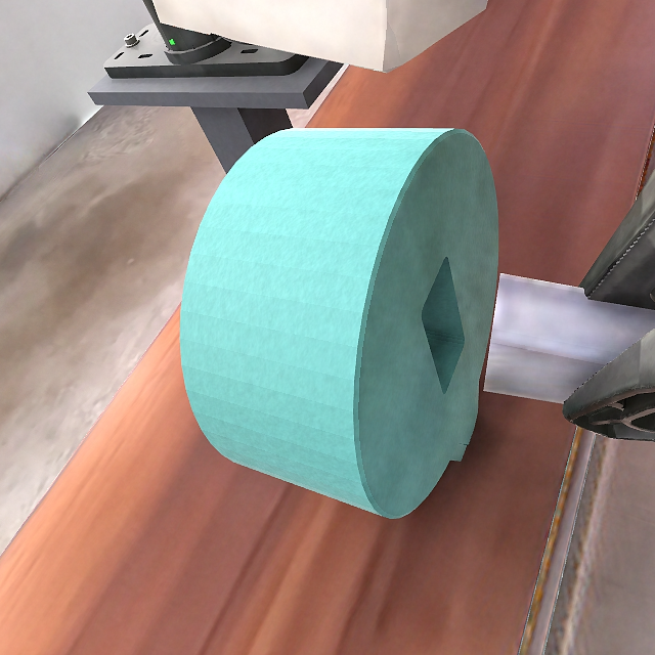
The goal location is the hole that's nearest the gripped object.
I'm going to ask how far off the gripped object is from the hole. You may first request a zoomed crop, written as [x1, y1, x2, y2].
[315, 160, 655, 500]
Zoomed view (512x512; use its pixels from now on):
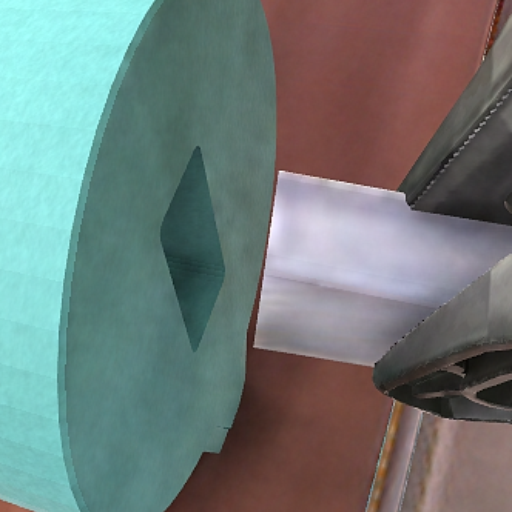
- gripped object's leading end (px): (265, 266)
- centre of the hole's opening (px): (196, 255)
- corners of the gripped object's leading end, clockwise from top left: (279, 165), (265, 264), (252, 350), (264, 267)
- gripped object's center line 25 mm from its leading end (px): (439, 290)
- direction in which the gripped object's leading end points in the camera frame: [-0.95, -0.14, 0.28]
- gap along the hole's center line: 12.0 mm
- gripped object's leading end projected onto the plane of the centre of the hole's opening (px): (191, 253)

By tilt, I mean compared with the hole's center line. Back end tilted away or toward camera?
away

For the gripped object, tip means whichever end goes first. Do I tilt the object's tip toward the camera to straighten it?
No.

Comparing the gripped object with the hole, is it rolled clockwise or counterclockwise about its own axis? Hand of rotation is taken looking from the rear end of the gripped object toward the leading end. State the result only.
counterclockwise

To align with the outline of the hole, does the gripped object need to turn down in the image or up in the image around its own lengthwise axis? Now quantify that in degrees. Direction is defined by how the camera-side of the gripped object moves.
up, 9°

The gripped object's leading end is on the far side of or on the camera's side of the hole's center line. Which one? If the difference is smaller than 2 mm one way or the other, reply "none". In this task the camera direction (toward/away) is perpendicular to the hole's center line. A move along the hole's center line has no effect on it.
camera's side

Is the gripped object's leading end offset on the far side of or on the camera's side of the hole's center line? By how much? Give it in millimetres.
camera's side, 2.7 mm

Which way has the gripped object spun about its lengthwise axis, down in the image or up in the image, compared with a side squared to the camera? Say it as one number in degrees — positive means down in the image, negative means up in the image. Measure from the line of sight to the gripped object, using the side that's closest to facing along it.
-25

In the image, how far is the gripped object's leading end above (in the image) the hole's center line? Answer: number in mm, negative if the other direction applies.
+0.3
